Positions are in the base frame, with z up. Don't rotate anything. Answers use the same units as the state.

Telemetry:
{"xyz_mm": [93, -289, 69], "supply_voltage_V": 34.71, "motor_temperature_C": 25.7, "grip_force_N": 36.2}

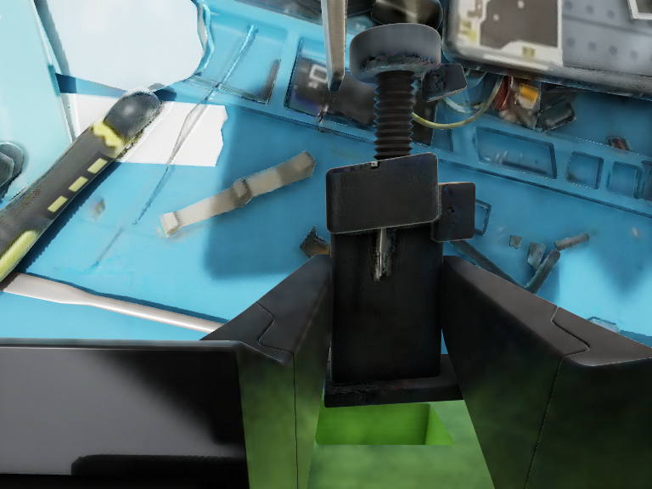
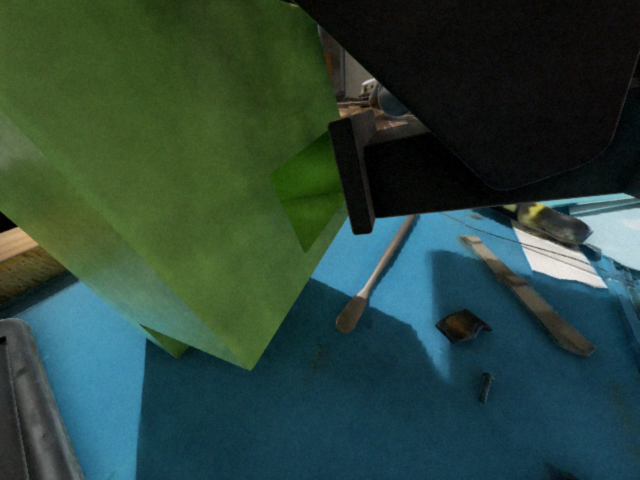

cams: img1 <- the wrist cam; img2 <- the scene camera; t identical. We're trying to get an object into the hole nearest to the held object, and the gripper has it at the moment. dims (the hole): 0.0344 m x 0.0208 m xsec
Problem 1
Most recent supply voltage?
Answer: 34.71 V
